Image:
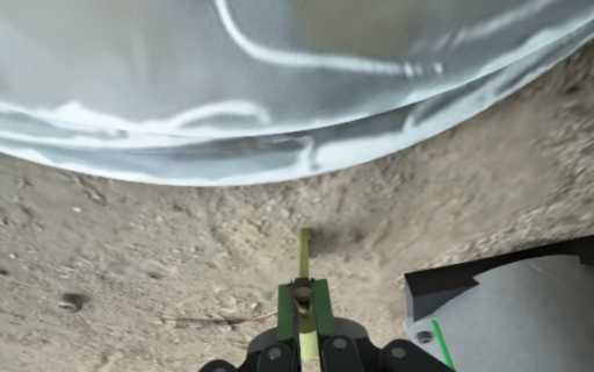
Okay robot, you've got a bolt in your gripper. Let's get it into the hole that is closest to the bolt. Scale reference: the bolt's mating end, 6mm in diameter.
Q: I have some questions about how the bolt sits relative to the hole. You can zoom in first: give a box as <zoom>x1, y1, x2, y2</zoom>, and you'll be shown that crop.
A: <zoom>230, 250, 350, 370</zoom>
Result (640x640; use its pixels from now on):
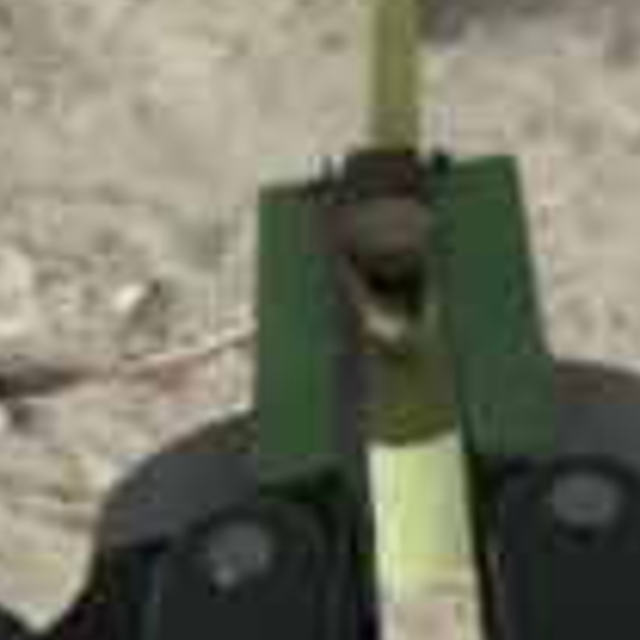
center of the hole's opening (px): (394, 323)
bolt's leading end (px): (394, 308)
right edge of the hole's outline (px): (437, 320)
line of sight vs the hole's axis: 26°
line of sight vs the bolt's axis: 21°
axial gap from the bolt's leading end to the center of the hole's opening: 2.2 mm
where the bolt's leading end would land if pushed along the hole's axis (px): (394, 319)
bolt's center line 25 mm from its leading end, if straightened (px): (387, 175)
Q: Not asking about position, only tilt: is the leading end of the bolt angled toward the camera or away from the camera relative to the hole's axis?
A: away
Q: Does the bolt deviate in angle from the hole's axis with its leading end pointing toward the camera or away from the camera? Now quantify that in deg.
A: away, 5°
